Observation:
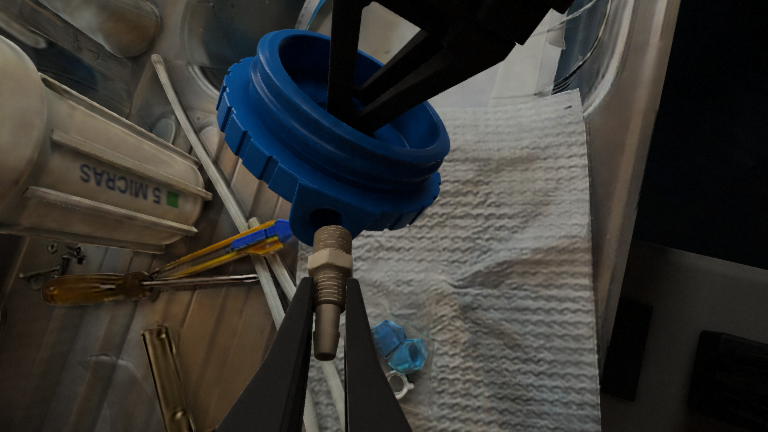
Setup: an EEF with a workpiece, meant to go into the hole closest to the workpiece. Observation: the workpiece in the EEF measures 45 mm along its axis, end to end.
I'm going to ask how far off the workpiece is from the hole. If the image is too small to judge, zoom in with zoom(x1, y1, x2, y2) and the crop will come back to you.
zoom(230, 130, 470, 370)
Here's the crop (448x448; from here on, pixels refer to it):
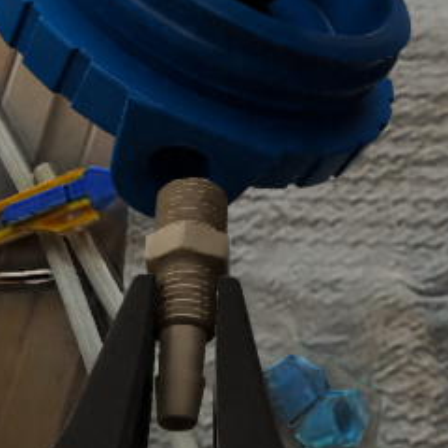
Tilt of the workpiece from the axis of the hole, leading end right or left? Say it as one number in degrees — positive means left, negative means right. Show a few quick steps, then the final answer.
Leading end at [192, 198]
30 mm back along its center line: [182, 340]
If it were straight, that would be at [186, 326]
The difference has a component of 2.3 px left
At about 6.15 px/mm, that's 2.3 / 6.15 = 0.4 mm
Its rear end leans asin(0.4 / 30) = 1° that way, so its leading end points right
Final answer: -1
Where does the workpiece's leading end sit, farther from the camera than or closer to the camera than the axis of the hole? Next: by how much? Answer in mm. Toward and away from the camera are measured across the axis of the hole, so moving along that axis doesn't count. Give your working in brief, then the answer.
Leading end at [192, 198], hole at [177, 176]
Gap along the axis ≈ 14.5 mm
Pushed straight in, it lands at [195, 148]
Its miss has a component of 28.8 px closer to the camera
Scale that way ≈ 3.66 px/mm
Offset = 28.8 / 3.66 = 7.9 mm
Final answer: 7.9 mm closer
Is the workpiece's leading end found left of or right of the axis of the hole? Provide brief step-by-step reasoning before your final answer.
Leading end at [192, 198], hole at [177, 176]
Gap along the axis ≈ 14.5 mm
Pushed straight in, it lands at [195, 148]
Its miss has a component of 16.0 px right
Scale that way ≈ 4.9 px/mm
Offset = 16.0 / 4.9 = 3.3 mm
Final answer: right
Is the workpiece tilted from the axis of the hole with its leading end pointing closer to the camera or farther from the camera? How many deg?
8° closer
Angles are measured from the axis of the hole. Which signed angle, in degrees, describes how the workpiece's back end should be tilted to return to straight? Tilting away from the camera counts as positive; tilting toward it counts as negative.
-8°
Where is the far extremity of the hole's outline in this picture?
[176, 206]
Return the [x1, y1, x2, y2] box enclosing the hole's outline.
[135, 145, 219, 206]
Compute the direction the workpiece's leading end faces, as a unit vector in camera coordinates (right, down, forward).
[-0.02, -0.75, 0.66]
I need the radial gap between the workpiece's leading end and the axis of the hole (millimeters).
8.5
